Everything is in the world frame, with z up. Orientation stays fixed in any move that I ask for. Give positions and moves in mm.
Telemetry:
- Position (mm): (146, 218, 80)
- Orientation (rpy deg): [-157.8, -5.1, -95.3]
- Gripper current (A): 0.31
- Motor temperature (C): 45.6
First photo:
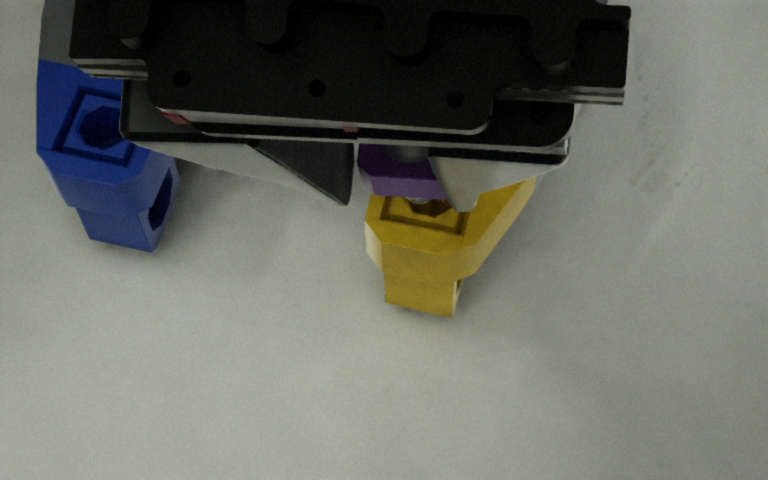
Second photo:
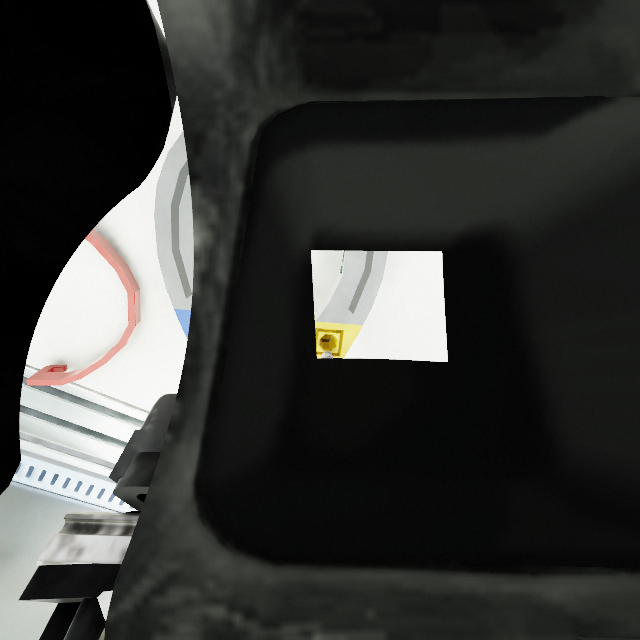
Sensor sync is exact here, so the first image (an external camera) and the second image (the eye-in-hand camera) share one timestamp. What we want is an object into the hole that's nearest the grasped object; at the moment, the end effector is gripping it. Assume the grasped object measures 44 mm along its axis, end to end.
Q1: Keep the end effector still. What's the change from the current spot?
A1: (0, 0, 0)

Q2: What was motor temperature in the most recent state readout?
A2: 45.6 C
